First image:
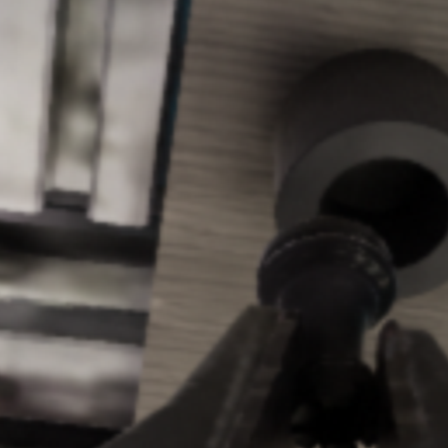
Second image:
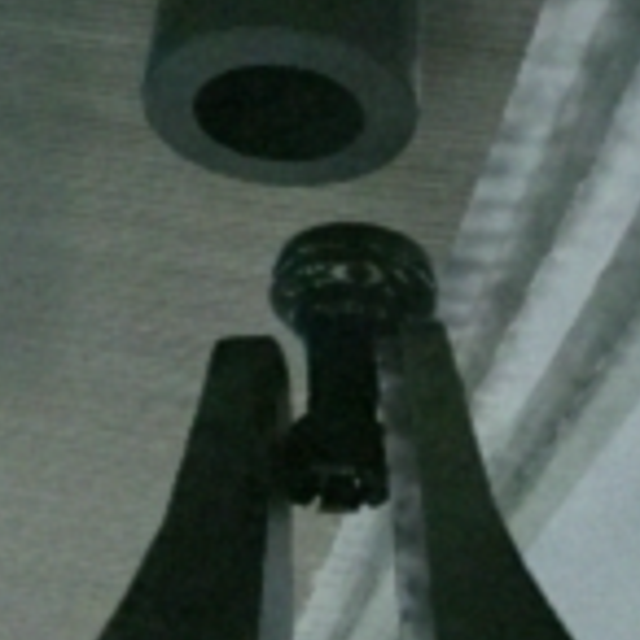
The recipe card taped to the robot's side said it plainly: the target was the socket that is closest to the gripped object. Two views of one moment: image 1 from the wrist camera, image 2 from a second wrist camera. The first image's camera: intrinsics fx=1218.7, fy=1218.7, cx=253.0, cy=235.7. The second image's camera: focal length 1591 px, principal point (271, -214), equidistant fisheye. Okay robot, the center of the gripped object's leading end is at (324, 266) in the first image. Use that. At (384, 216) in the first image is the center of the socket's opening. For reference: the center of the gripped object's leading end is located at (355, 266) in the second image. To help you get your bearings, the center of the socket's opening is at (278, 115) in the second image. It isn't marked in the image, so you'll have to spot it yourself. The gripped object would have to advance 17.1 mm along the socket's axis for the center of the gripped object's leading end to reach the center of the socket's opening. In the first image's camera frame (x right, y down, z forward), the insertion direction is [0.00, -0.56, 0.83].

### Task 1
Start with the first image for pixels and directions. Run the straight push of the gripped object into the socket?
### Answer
No. Tilt the gripped object's rear end 6° nearer to the camera, pivoting on its leading end. Move the gripped object 8.9 mm to the right and 4.7 mm further from the camera. Then slide it straight in.
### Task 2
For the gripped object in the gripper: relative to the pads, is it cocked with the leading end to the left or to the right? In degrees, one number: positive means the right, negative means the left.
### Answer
-6
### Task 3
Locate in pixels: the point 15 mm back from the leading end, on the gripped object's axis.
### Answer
(331, 349)
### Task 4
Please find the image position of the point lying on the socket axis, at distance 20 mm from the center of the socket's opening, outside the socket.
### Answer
(398, 300)
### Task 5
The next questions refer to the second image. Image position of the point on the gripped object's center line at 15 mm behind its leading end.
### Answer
(344, 385)
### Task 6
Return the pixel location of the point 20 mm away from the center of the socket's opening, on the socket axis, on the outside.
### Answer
(262, 270)
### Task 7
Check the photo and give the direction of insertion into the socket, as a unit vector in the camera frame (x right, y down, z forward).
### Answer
[0.09, -0.69, 0.72]
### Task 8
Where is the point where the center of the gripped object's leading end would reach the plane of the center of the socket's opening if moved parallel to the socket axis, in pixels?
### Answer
(364, 135)
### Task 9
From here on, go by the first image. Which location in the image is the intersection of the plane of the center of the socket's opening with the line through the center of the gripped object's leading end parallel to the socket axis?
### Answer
(319, 195)
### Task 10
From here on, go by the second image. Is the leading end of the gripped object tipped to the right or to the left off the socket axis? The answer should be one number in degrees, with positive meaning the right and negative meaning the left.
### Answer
1
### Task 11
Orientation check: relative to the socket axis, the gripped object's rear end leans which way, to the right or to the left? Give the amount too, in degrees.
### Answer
1° left
